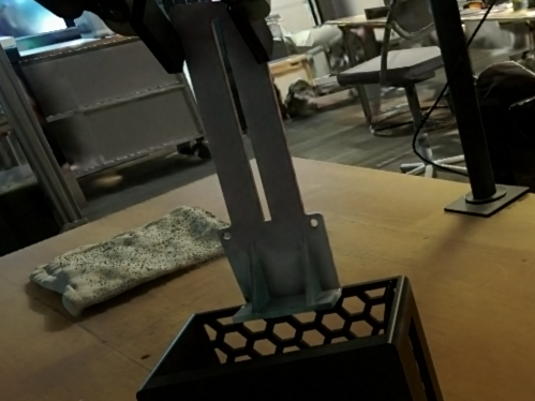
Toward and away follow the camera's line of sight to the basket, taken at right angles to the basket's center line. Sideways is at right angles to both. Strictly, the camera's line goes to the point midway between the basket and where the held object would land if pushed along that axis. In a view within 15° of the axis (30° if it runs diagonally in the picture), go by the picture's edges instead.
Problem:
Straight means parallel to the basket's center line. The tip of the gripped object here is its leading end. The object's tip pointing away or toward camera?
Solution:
toward

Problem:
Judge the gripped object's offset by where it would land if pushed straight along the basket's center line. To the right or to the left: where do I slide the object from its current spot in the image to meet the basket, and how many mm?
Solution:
To the left, 5.9 mm

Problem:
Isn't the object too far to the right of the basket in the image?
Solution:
Yes

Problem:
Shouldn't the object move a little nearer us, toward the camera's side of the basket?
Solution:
Yes

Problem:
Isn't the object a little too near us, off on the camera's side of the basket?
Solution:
No

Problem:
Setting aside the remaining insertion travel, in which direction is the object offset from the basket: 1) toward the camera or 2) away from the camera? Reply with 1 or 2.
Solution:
2

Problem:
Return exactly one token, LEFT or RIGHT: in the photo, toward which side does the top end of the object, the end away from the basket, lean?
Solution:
RIGHT

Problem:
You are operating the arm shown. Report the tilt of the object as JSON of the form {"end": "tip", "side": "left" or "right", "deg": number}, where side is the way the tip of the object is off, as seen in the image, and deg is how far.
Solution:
{"end": "tip", "side": "left", "deg": 6}

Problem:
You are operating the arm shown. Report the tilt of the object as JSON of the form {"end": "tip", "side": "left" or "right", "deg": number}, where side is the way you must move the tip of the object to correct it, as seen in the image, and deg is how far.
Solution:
{"end": "tip", "side": "right", "deg": 6}
